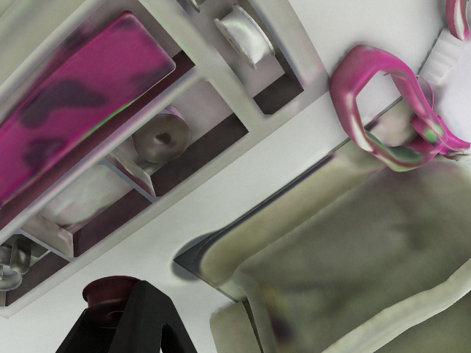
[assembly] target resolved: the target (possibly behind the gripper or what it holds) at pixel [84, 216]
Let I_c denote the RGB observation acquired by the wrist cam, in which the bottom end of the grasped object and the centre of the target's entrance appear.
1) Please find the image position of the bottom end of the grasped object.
(114, 291)
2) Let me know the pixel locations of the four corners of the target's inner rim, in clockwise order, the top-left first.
(19, 228), (99, 160), (153, 203), (73, 260)
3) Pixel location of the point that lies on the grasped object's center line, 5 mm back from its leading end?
(116, 305)
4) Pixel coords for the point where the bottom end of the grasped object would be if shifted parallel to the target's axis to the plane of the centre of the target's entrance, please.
(104, 213)
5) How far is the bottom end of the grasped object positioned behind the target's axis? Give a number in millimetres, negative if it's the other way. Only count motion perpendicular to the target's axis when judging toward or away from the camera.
0
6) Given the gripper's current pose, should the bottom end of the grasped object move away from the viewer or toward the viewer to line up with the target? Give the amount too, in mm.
0 mm
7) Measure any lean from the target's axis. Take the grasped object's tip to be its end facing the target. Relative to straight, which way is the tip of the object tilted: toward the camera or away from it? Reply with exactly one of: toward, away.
toward
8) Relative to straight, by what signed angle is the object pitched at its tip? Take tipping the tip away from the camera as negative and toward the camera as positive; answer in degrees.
+7.0°
